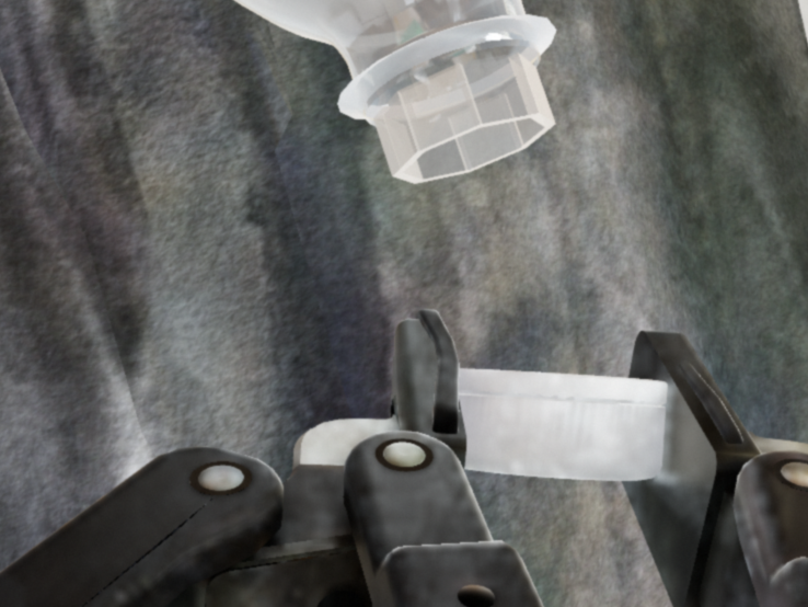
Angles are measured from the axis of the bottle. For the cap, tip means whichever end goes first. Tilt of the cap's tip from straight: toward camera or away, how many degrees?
Toward, 2°

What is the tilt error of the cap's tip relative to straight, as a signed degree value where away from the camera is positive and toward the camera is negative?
-2°

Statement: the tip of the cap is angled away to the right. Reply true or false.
true

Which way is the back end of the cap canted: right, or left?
It's canted left.

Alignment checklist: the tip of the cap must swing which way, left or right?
left

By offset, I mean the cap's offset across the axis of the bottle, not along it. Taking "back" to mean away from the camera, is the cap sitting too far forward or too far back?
too far forward

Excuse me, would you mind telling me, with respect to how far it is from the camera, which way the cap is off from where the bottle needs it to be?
Too near the camera

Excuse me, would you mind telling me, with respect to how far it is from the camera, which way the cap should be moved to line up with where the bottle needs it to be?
Farther from the camera
